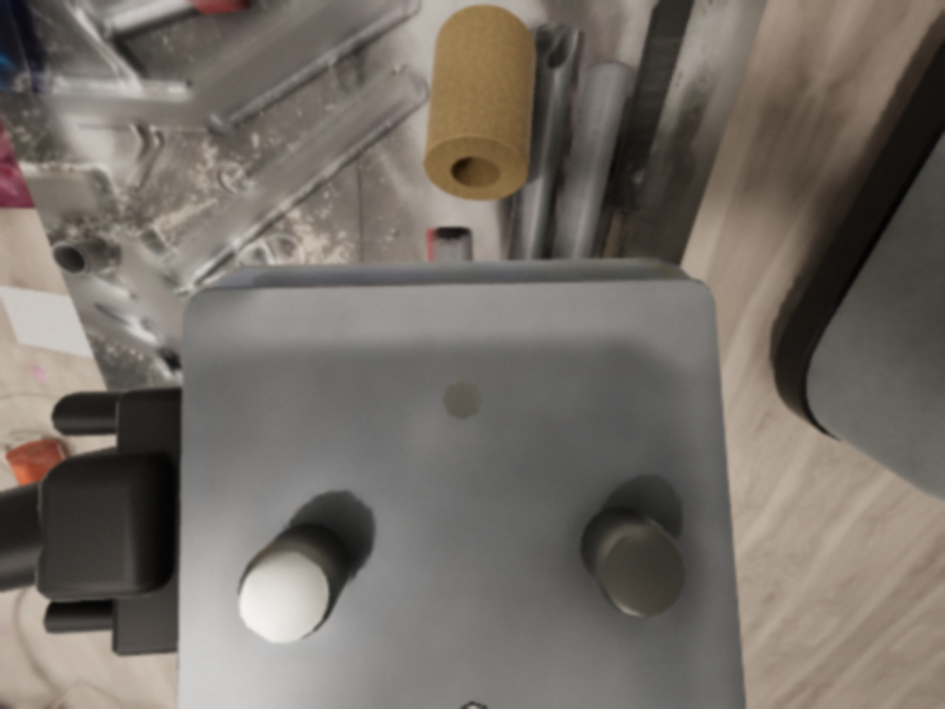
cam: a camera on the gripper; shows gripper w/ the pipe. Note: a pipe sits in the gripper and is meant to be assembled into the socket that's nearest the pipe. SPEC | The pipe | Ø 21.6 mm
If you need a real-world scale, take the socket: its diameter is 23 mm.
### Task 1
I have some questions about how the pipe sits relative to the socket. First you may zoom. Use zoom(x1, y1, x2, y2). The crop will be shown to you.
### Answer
zoom(340, 100, 530, 290)
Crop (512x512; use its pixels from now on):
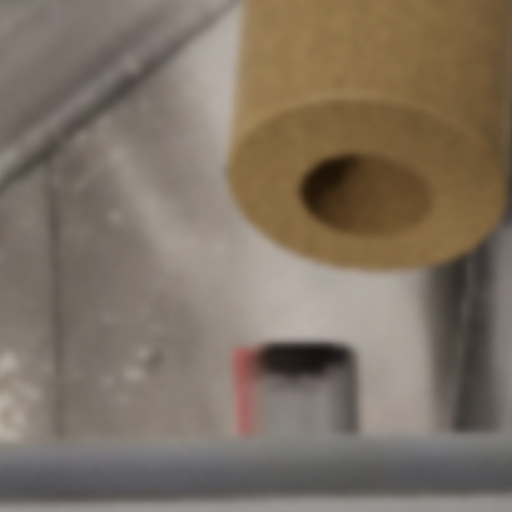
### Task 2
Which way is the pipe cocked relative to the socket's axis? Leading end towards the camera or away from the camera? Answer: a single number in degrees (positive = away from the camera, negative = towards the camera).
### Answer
-14
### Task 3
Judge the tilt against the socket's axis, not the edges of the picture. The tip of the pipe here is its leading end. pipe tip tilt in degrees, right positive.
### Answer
-7
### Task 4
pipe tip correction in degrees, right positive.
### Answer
7
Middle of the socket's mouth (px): (366, 198)
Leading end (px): (294, 354)
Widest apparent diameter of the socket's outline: 133 px
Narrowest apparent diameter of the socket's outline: 82 px
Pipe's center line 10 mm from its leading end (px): (297, 414)
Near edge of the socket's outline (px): (372, 154)
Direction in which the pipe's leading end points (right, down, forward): [-0.04, -0.98, -0.18]
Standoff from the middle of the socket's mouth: 28.1 mm
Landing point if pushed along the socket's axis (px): (308, 198)
